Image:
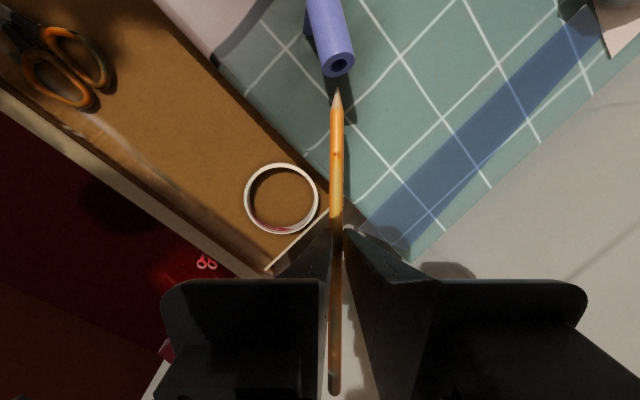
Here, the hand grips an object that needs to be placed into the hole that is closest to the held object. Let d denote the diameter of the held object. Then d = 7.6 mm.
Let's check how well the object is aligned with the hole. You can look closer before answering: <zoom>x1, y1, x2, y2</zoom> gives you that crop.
<zoom>280, 40, 380, 140</zoom>
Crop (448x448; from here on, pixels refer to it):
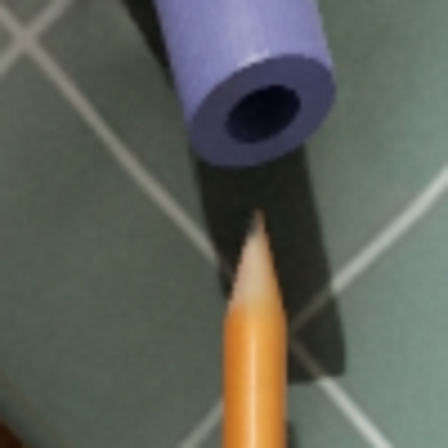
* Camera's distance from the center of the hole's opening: 12.4 cm
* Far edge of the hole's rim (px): [267, 139]
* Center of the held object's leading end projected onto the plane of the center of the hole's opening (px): [242, 153]
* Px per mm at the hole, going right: 9.1
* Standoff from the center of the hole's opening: 7.0 mm
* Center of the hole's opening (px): [262, 115]
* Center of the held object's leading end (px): [256, 207]

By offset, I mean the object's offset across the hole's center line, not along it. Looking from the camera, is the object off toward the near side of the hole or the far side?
Far side

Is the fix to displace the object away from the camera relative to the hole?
No
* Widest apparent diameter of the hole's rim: 80 px
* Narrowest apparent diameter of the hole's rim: 49 px
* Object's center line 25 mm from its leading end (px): [254, 414]

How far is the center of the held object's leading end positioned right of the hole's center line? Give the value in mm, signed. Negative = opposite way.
-3.2

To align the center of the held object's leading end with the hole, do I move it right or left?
Right

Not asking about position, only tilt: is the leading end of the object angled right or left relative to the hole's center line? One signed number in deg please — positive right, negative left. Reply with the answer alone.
14

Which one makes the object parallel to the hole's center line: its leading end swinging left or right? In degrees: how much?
Left, 14 degrees
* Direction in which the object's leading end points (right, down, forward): [0.01, -1.00, -0.01]
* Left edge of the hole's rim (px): [225, 130]
